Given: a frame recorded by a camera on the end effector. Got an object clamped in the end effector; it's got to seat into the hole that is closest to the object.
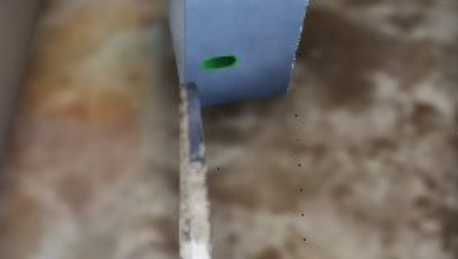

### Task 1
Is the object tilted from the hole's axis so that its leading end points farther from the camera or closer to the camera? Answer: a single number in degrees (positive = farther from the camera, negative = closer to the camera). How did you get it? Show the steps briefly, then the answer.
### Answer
If it were straight, the object would be seen about 57° from end-on
It's seen about 51° from end-on
Its back end leans 57 - 51 = 6° closer to the camera, so its leading end points farther from the camera
Final answer: 6
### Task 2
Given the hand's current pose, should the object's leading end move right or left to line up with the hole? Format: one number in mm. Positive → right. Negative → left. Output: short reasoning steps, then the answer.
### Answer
Leading end at (189, 82), hole at (220, 62)
Gap along the axis ≈ 2.3 mm
Pushed straight in, it lands at (187, 73)
Its miss has a component of 34.2 px left
Scale that way ≈ 4.87 px/mm
Offset = 34.2 / 4.87 = 7.0 mm
Final answer: 7.0
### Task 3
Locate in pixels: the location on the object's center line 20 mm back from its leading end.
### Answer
(192, 165)
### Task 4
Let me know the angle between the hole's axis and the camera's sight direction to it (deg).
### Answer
56
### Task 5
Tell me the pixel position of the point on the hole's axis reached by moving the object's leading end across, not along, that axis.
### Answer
(222, 72)
